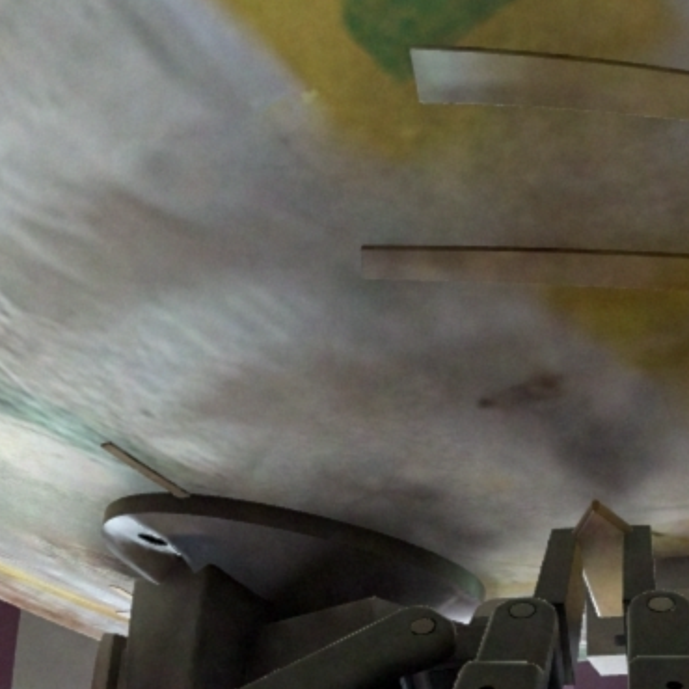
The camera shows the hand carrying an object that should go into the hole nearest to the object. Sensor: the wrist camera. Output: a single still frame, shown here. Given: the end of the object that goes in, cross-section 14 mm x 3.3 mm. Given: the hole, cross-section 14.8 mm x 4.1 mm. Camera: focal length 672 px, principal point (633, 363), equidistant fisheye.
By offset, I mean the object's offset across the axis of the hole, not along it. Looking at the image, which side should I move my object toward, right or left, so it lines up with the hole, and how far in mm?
Right, 4 mm
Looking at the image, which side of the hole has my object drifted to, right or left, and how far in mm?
Left, 4 mm
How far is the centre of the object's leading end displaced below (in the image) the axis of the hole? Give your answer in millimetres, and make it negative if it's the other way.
-5
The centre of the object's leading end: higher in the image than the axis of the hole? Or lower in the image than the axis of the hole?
higher
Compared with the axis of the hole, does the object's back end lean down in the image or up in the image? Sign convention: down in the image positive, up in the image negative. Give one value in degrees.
-5
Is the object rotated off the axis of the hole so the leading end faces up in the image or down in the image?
down
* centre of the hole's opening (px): (635, 639)
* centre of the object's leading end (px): (619, 612)
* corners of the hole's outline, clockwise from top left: (613, 634), (656, 632), (657, 643), (614, 646)
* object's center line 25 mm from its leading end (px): (613, 584)
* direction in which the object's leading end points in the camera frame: [0.06, 0.64, 0.77]
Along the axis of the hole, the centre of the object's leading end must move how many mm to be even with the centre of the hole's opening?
Unclear when looking along the axis: about 18 to 42 mm. A look from the side would help.
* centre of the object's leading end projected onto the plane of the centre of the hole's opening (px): (625, 626)
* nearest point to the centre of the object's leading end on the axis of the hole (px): (630, 626)
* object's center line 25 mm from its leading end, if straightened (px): (611, 592)
